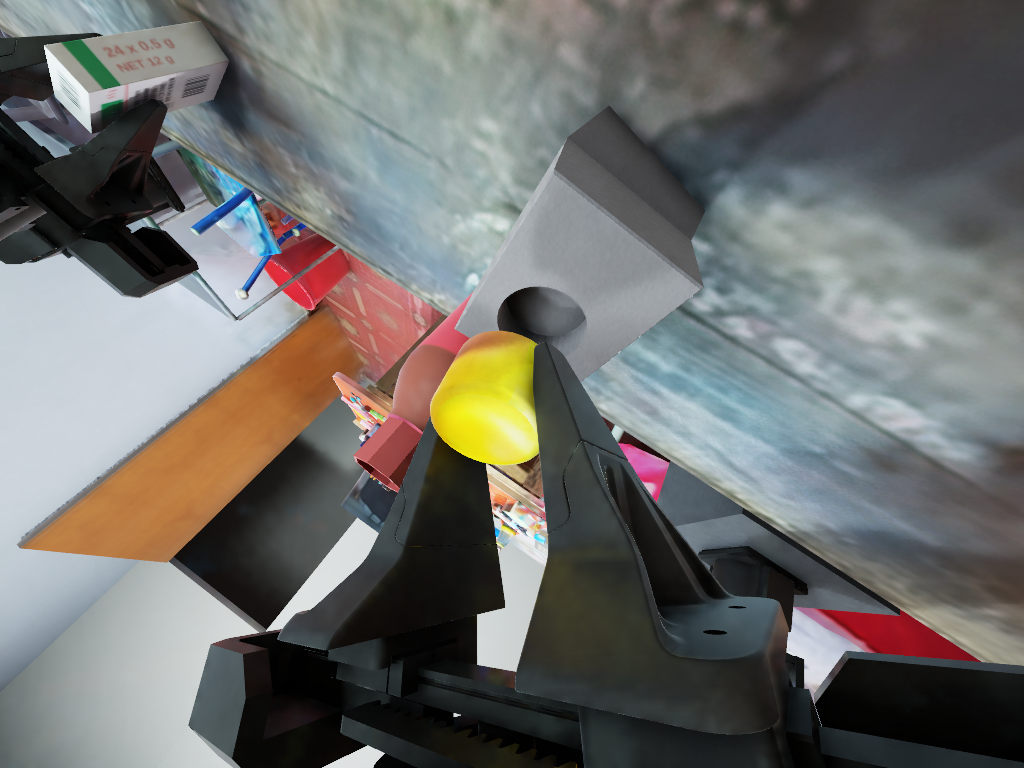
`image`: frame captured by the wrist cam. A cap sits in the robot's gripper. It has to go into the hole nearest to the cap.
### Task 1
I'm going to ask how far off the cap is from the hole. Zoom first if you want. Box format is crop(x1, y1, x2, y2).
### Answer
crop(380, 230, 650, 500)
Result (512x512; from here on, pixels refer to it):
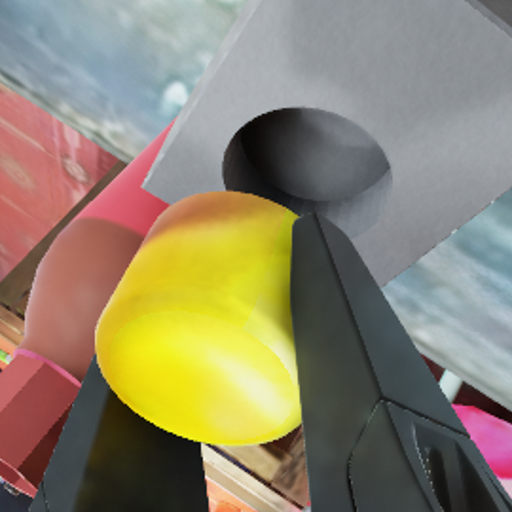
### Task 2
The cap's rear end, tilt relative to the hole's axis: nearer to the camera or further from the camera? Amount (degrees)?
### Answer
Nearer, 6 deg
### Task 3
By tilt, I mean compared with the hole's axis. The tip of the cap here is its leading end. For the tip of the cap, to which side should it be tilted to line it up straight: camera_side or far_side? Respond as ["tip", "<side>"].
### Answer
["tip", "camera_side"]
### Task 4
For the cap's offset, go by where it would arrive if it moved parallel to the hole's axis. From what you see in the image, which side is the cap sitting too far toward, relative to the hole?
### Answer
The left
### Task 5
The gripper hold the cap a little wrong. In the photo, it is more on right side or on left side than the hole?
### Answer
Left side
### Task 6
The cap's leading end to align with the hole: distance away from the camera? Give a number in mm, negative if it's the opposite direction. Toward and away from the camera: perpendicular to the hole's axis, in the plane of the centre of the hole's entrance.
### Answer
0.9
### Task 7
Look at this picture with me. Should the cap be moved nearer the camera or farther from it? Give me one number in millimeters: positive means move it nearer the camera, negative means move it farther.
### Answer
-0.9 mm
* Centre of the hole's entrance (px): (305,183)
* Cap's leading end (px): (242,267)
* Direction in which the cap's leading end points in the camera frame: [0.22, -0.66, 0.72]
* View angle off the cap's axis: 42 deg
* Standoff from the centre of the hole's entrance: 28.2 mm
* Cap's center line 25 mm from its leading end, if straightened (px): (204,384)
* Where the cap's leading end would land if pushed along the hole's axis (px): (273,170)
